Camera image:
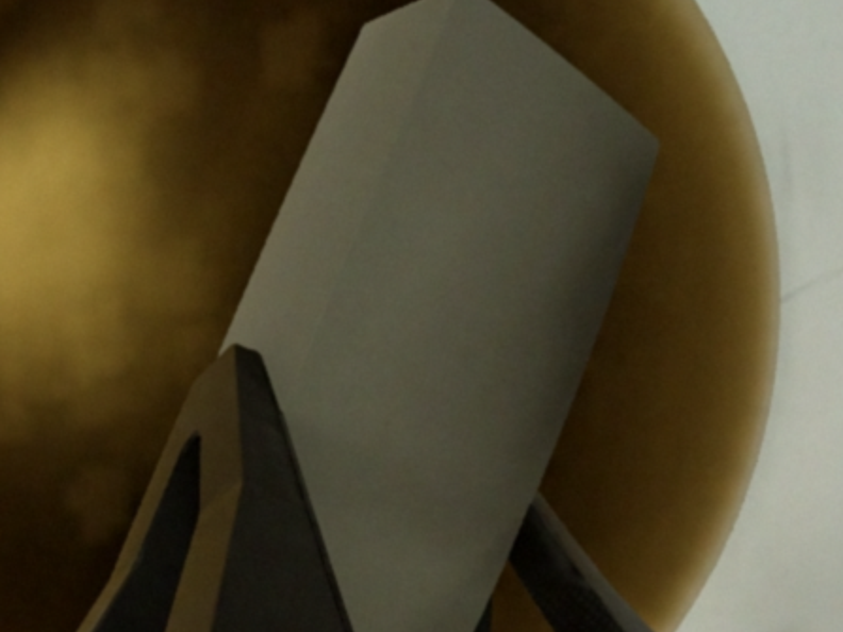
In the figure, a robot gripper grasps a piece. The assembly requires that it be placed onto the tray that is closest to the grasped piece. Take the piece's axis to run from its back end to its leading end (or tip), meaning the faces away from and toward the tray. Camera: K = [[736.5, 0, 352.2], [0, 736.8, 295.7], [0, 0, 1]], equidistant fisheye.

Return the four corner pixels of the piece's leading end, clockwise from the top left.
(369, 12), (553, 152), (364, 611), (127, 549)
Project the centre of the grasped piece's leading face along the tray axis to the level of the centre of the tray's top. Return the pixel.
(335, 319)
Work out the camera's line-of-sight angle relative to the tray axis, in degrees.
23
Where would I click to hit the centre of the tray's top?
(335, 344)
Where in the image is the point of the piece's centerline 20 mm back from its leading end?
(428, 341)
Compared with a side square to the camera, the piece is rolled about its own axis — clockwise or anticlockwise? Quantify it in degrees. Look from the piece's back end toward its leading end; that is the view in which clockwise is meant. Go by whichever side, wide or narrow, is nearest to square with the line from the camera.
11 degrees clockwise
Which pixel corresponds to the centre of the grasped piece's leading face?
(367, 326)
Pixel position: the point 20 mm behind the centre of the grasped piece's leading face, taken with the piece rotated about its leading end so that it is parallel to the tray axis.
(417, 338)
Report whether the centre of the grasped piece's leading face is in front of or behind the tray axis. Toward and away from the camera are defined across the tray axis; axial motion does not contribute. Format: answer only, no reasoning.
In front
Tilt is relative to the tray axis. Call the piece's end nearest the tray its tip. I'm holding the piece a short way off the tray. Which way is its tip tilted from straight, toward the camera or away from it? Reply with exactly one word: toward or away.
toward
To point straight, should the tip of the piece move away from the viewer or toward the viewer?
away
